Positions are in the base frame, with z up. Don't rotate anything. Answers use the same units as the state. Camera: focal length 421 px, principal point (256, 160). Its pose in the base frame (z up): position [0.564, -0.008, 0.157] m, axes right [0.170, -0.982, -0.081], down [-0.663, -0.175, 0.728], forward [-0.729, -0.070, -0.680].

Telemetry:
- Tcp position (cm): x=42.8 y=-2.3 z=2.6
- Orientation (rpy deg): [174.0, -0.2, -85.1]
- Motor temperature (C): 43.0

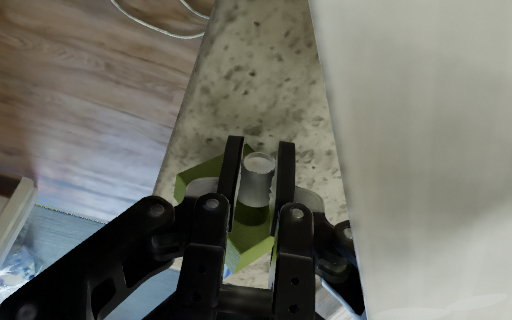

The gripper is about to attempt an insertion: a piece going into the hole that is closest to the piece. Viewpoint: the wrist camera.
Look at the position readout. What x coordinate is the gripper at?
42.8 cm

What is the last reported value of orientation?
[174.0, -0.2, -85.1]

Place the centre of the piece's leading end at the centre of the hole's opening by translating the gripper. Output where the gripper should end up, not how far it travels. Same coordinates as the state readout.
x=41.8 y=-2.2 z=2.7
